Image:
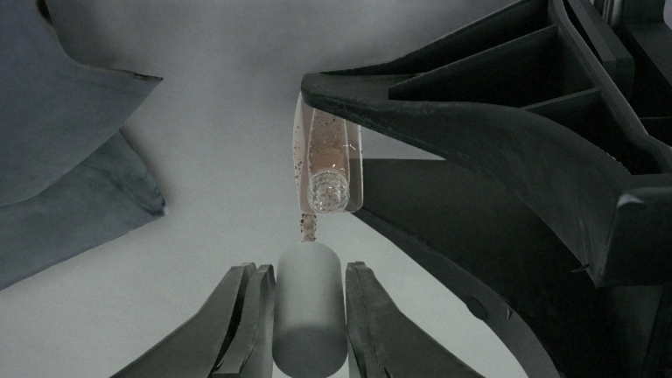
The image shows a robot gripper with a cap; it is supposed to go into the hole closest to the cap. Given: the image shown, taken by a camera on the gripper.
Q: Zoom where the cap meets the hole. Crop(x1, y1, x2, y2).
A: crop(260, 150, 420, 310)
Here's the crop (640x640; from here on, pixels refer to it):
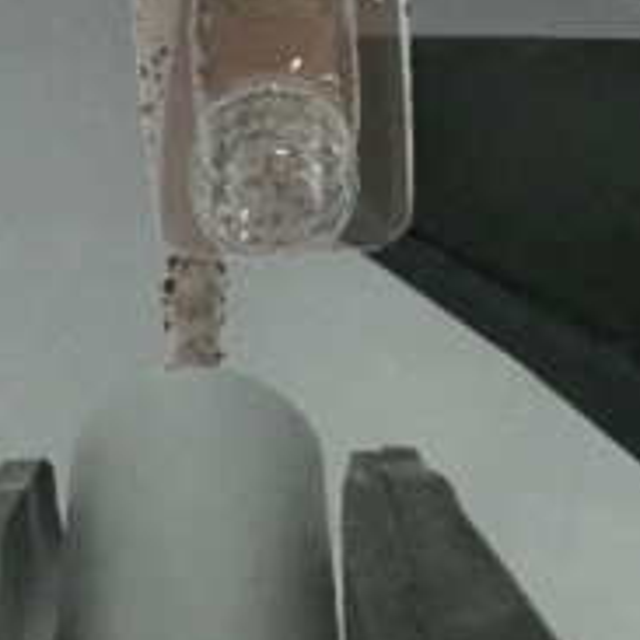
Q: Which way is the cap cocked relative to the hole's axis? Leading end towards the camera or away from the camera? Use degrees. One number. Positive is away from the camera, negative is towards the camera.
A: 8
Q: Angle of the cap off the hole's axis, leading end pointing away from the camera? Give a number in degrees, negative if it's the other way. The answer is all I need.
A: 8
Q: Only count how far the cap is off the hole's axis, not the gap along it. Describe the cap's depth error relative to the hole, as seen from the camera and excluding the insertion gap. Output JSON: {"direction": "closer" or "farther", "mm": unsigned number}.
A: {"direction": "closer", "mm": 2.3}
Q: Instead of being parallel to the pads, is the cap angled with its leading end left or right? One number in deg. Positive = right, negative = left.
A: -1
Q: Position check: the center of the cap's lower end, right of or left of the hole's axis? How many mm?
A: Left, 5.0 mm
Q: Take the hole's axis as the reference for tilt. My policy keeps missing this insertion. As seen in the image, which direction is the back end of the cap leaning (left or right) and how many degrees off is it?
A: Right, 3 degrees
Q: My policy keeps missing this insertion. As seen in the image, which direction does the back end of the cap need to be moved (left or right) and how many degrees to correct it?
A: Left, 3 degrees
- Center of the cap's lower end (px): [193, 268]
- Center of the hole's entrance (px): [272, 208]
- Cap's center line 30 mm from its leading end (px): [196, 530]
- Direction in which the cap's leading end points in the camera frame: [-0.04, -0.45, 0.89]
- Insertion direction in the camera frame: [0.02, -0.56, 0.83]
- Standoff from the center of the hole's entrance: 10.7 mm
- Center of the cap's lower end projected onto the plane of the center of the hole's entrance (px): [202, 177]
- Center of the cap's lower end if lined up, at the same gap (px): [267, 301]
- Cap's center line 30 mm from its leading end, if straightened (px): [163, 583]
